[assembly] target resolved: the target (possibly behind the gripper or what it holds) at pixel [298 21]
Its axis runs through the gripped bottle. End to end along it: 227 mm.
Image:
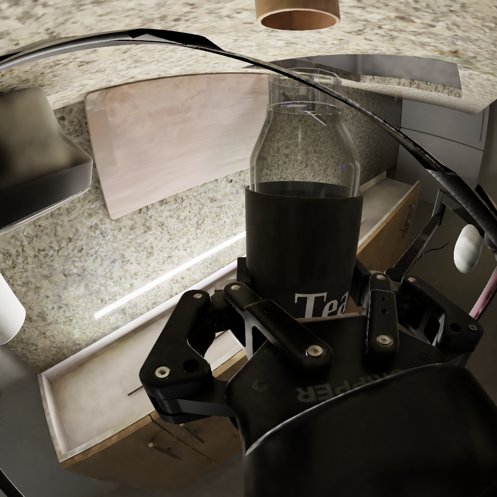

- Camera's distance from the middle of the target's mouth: 15.8 cm

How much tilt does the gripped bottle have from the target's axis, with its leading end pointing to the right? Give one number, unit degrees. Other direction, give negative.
1
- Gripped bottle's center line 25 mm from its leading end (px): [305, 121]

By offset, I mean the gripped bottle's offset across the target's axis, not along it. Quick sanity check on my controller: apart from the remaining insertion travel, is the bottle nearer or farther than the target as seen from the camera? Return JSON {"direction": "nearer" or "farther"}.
{"direction": "nearer"}
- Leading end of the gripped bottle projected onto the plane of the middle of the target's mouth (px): [300, 19]

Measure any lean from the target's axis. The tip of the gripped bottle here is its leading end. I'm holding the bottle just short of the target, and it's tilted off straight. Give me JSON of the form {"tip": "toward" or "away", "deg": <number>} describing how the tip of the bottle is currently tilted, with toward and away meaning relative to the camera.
{"tip": "away", "deg": 13}

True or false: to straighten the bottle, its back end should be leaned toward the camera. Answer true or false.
false
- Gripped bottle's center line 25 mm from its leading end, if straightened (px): [305, 121]
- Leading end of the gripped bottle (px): [304, 79]

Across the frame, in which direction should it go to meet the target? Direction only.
left

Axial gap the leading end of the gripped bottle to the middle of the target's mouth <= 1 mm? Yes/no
No
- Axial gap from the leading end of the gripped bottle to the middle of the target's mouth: 36.7 mm
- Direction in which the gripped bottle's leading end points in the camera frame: [-0.02, -0.93, -0.38]
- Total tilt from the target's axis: 13°
